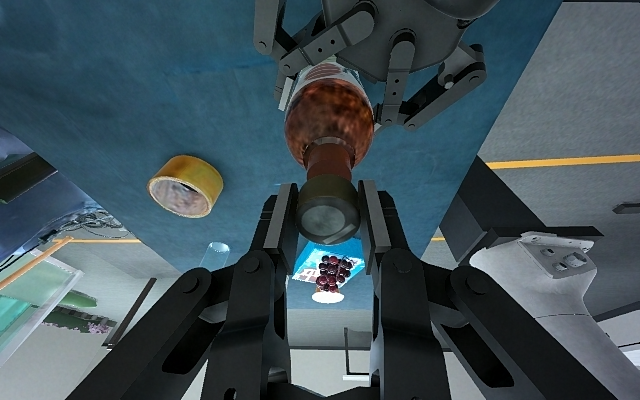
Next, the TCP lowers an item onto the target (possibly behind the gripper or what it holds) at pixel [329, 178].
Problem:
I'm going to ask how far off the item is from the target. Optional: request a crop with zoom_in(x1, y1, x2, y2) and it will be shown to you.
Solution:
zoom_in(260, 130, 390, 260)
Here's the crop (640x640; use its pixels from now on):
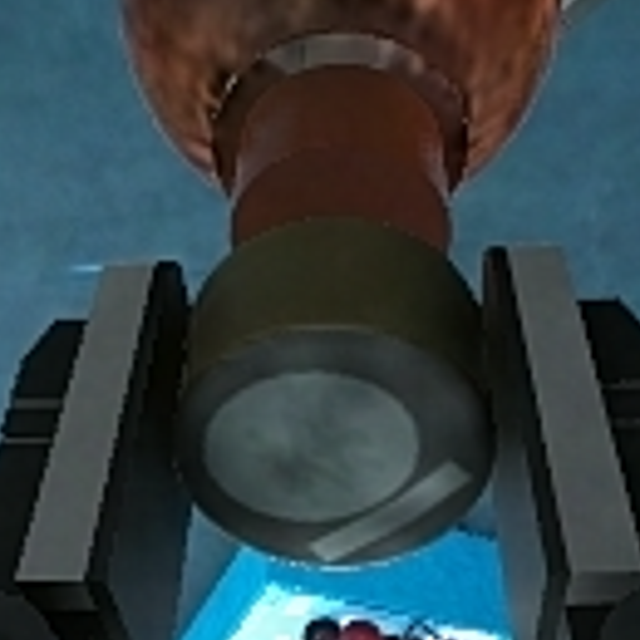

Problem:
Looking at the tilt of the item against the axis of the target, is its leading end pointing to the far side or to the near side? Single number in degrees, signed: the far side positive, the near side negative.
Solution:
10

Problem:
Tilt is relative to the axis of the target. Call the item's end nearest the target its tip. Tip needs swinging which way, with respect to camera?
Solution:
Toward the camera.

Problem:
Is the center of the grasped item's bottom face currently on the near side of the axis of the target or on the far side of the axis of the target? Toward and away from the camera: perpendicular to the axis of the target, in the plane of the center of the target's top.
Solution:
far side

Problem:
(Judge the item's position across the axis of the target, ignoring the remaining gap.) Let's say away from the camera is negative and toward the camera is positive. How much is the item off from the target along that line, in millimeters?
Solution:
-2.5 mm

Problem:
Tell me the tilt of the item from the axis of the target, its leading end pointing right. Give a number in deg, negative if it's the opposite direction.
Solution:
1
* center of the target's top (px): [340, 238]
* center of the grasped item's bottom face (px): [335, 347]
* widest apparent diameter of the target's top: 223 px
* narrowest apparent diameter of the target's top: 175 px
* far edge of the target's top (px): [340, 319]
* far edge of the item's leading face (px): [336, 458]
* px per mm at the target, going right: 8.9
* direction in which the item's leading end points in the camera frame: [0.04, -0.57, 0.82]
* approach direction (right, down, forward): [0.03, -0.71, 0.71]
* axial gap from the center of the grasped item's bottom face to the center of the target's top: 14.7 mm
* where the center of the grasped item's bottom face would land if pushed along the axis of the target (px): [334, 256]
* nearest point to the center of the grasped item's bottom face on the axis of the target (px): [341, 329]
